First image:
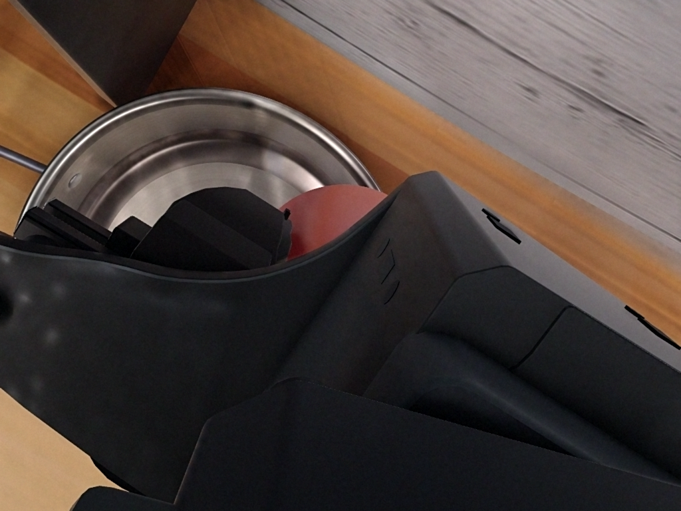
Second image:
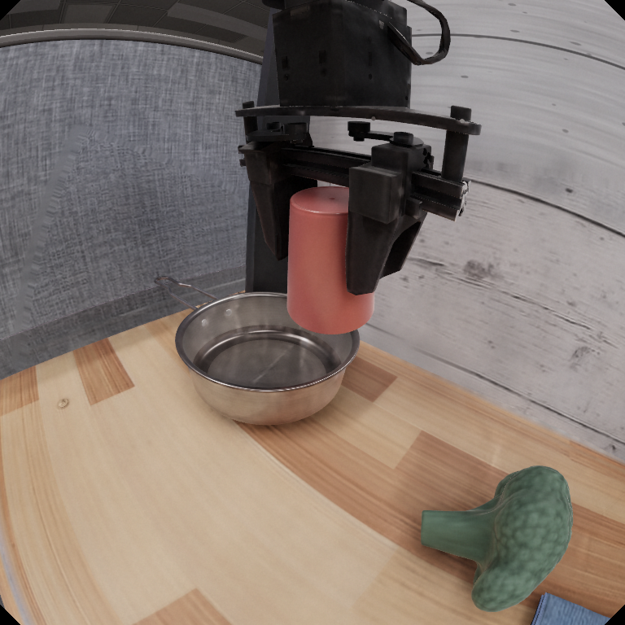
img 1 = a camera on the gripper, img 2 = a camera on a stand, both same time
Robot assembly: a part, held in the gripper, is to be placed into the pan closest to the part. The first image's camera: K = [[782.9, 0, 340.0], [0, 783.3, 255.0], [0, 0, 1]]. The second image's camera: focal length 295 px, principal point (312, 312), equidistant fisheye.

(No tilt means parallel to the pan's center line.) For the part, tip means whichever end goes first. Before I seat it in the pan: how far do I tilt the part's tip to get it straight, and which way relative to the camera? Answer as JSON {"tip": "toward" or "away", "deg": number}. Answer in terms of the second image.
{"tip": "toward", "deg": 15}

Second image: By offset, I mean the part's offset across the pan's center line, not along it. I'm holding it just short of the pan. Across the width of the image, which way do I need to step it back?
To the left.

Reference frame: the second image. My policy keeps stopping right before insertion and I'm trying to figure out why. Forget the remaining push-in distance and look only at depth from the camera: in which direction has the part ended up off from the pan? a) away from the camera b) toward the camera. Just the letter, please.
b

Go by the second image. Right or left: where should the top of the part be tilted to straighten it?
right
